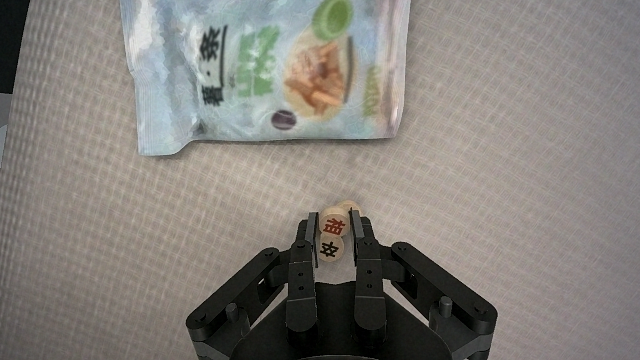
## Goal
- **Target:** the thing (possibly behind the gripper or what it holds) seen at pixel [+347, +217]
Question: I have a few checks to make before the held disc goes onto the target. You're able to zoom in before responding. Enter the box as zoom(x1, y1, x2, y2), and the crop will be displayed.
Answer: zoom(290, 160, 400, 270)
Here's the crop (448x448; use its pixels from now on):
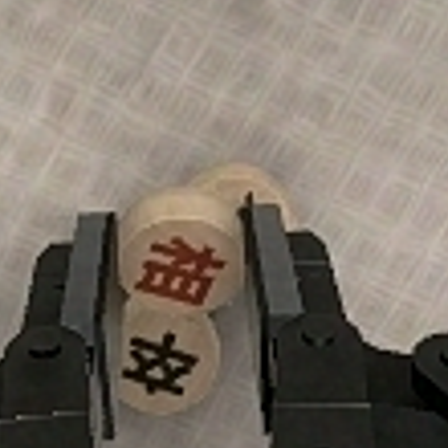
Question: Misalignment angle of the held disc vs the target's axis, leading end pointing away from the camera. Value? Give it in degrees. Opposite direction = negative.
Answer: -18.6
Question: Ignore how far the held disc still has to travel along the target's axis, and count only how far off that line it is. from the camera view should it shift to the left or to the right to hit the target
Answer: to the right
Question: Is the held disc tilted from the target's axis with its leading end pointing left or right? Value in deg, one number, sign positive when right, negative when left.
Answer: 2.3
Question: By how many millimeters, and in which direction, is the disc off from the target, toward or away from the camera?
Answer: 5 mm toward the camera
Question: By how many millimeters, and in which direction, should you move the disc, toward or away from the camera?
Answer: 5 mm away from the camera
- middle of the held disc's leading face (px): (180, 232)
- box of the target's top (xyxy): [176, 176, 294, 288]
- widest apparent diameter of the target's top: 118 px
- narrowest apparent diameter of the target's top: 111 px
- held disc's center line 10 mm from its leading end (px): (181, 267)
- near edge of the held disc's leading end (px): (172, 182)
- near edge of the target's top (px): (228, 176)
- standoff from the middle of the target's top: 10 mm
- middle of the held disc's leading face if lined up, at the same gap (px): (238, 251)
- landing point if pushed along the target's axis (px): (179, 216)
